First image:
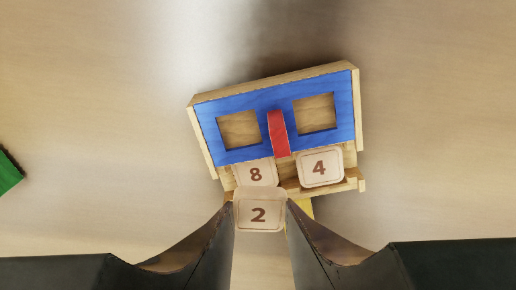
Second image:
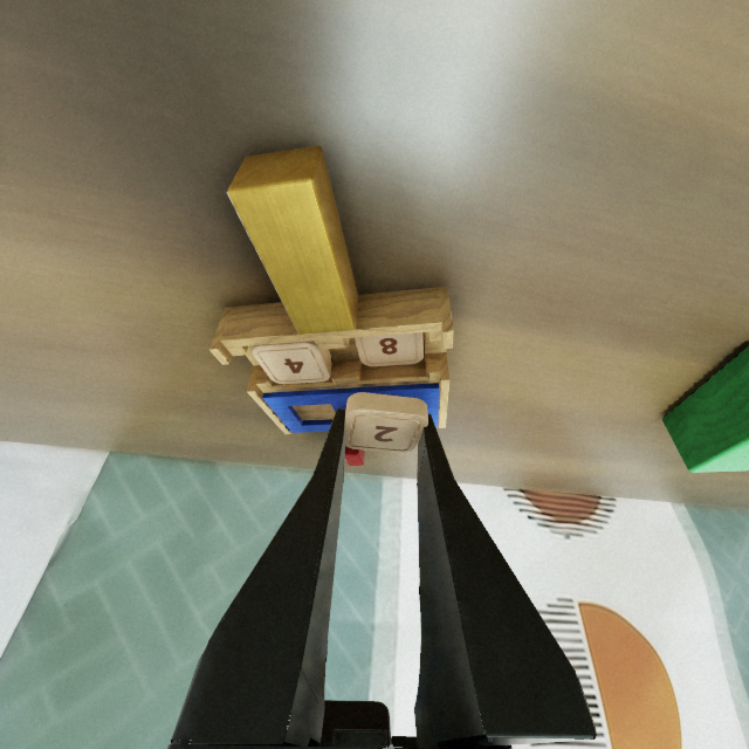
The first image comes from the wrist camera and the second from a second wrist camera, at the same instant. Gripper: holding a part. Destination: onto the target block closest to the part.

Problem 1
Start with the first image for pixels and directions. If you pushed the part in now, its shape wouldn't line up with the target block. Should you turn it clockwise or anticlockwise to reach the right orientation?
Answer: Turn it anticlockwise.

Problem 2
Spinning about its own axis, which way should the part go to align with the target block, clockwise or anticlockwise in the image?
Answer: It should go anticlockwise.

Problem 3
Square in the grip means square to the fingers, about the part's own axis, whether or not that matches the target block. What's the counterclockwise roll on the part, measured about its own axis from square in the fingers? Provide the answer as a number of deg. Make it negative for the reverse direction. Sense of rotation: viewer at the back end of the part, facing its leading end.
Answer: -6

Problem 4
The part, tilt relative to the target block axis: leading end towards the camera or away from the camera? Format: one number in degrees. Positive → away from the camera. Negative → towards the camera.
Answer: -5

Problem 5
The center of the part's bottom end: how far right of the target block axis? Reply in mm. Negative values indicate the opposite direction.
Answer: 2.3

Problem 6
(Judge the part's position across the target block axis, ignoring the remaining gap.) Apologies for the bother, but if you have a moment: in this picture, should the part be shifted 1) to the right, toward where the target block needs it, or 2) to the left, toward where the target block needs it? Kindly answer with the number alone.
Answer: 2

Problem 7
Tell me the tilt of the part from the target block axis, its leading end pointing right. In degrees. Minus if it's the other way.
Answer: 0

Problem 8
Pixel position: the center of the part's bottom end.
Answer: [259, 204]

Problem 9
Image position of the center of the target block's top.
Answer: [255, 174]

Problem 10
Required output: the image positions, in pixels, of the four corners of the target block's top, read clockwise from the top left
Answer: [228, 160], [272, 151], [280, 187], [239, 194]

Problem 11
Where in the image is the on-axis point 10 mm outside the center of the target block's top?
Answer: [255, 183]

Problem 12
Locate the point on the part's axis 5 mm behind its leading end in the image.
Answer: [259, 211]

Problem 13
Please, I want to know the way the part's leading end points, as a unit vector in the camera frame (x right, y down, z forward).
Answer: [-0.02, -0.56, 0.83]

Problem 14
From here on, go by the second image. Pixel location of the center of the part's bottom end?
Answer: [383, 416]

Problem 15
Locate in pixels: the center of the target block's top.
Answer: [389, 346]

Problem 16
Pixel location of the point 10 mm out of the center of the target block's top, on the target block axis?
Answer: [389, 366]

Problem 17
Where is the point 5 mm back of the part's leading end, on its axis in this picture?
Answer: [383, 428]

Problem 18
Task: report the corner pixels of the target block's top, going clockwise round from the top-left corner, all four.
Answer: [349, 326], [422, 320], [424, 364], [362, 368]

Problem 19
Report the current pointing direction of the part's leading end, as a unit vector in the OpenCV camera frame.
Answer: [0.02, -0.77, 0.63]

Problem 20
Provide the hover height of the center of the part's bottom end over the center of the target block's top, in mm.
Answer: 31.7 mm

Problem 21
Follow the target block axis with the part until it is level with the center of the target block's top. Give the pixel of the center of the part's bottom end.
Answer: [383, 349]

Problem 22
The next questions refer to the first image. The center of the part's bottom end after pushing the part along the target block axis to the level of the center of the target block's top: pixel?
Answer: [258, 171]
